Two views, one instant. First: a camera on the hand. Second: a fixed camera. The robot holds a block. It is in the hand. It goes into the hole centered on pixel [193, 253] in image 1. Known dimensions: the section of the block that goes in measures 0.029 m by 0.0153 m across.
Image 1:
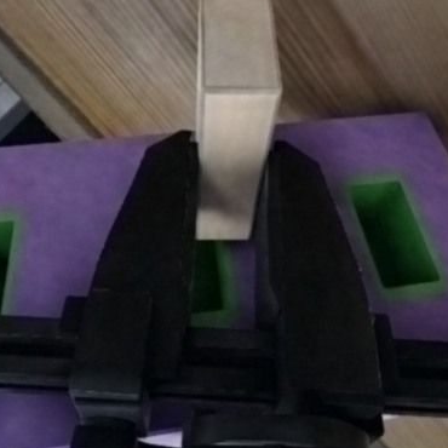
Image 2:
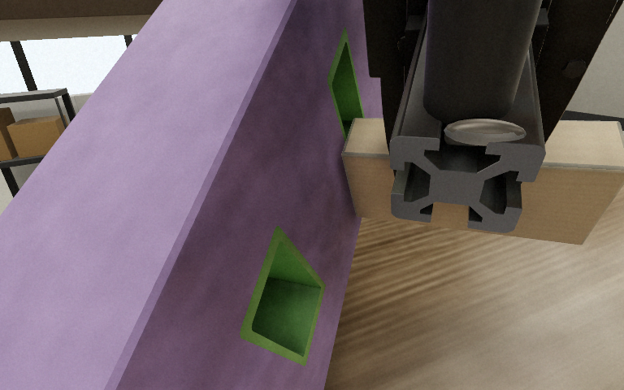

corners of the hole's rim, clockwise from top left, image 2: (346, 39), (363, 121), (353, 162), (331, 85)
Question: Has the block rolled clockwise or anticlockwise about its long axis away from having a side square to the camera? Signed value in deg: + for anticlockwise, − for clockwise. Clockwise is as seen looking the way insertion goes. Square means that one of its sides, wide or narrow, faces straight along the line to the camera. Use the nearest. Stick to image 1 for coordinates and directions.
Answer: 7
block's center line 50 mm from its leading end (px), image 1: (234, 73)
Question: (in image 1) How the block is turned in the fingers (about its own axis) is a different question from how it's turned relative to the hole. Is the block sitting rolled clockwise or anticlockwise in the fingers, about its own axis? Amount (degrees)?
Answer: anticlockwise, 4°
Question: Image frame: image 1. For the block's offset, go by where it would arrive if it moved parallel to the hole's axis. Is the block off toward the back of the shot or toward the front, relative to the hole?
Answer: Toward the back
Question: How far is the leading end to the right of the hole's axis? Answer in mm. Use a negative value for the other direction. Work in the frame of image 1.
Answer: 6
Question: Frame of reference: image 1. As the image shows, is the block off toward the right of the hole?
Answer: Yes
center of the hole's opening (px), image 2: (350, 106)
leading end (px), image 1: (221, 193)
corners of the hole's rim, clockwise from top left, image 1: (158, 205), (216, 199), (233, 308), (166, 317)
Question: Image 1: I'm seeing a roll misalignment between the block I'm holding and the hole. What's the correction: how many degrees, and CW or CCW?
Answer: 7° CCW
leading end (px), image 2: (354, 169)
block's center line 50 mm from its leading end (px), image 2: (547, 183)
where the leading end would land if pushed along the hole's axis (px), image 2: (353, 169)
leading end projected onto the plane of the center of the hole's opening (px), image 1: (221, 193)
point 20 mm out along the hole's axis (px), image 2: (425, 106)
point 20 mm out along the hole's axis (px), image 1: (194, 216)
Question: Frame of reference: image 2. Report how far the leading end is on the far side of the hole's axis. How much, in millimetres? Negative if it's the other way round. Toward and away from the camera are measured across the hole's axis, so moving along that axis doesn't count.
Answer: 7
